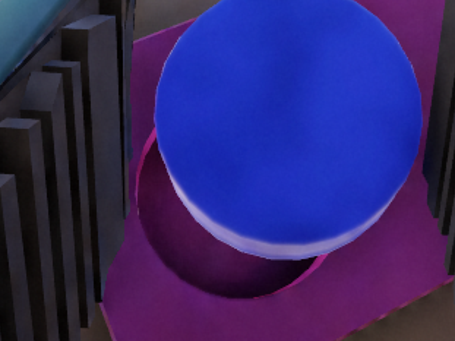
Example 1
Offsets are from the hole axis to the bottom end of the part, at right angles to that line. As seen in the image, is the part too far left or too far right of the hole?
Too far right
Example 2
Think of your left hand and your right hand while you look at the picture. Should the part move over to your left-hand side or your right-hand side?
It should move over to the left-hand side.
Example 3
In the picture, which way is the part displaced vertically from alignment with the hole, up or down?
Up
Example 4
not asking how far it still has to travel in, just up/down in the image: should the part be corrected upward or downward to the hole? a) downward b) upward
a
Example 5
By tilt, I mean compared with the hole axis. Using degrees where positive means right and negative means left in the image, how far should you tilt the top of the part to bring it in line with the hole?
7°
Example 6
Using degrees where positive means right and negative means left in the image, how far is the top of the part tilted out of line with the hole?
-7°
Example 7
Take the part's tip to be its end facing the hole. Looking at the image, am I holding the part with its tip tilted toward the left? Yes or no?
No
